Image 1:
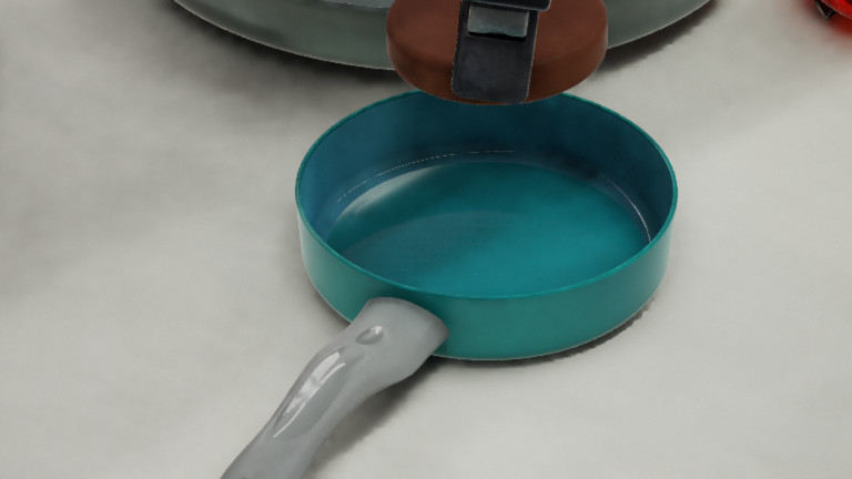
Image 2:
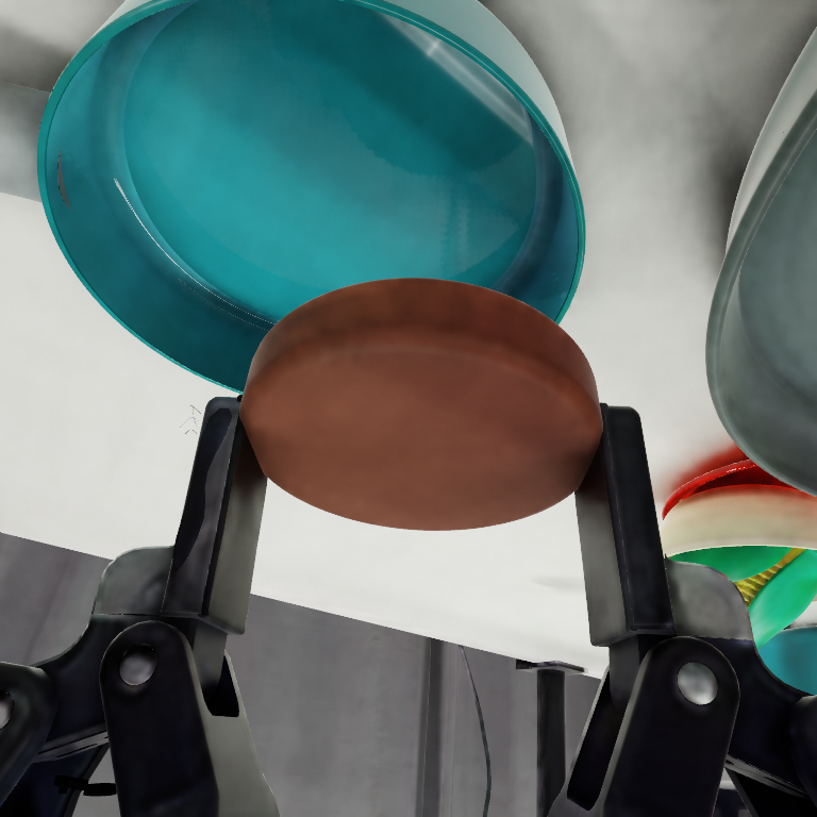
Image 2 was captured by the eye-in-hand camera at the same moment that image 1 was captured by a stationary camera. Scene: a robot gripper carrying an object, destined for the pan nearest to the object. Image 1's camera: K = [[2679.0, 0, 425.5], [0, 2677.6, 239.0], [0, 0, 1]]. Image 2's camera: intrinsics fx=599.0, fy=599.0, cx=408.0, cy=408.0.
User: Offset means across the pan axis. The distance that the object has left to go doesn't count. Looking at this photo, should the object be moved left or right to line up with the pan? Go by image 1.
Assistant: It should be moved left.
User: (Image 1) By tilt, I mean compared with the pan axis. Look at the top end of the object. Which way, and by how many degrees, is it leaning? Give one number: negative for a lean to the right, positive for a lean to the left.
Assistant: +2°
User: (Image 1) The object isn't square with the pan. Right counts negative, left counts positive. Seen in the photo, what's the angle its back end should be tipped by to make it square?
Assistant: -2°
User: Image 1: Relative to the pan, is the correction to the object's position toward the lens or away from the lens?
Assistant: Toward the lens
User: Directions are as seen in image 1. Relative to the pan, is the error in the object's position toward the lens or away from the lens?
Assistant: Away from the lens
